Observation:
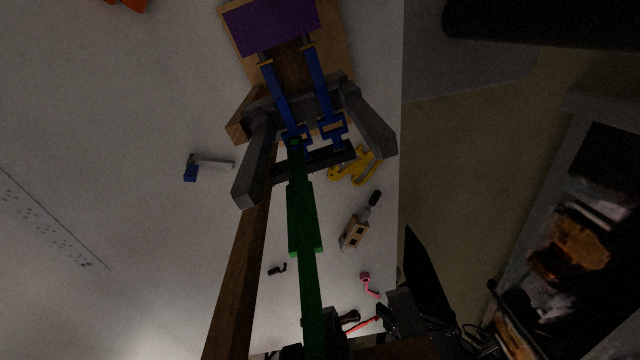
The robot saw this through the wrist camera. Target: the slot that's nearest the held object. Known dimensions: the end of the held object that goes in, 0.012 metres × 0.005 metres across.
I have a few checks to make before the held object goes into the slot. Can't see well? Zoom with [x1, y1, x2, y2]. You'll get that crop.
[230, 100, 330, 200]
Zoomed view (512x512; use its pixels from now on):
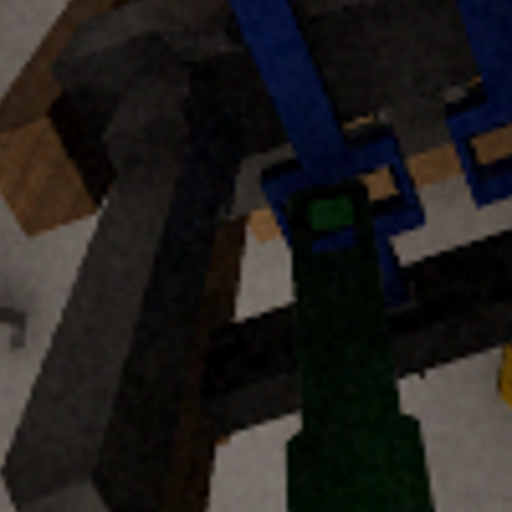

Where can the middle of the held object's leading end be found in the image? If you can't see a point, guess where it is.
(328, 189)

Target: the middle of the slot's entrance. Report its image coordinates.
(344, 204)

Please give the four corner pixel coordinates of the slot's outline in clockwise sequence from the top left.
(282, 203), (390, 165), (405, 206), (300, 242)

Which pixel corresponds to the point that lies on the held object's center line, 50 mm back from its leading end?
(351, 404)

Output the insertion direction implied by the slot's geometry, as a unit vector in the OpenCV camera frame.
[-0.09, -0.55, 0.83]

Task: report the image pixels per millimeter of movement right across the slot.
6.4

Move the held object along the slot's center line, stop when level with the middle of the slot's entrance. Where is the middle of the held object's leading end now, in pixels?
(328, 185)

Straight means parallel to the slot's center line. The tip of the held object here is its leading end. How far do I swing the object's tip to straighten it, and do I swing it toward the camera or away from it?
9°, away from the camera

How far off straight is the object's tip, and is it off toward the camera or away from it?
9°, toward the camera

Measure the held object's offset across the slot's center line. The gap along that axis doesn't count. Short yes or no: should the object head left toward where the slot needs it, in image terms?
No

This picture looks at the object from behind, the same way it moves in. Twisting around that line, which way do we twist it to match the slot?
Counterclockwise.

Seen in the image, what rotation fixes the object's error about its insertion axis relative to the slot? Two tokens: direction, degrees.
anticlockwise 11

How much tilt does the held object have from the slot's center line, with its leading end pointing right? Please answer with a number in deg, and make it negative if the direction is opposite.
-3

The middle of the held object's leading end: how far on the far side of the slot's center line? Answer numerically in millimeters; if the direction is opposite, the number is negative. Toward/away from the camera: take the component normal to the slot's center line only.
-3.3

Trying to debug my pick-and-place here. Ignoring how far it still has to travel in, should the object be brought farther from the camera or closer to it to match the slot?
Farther
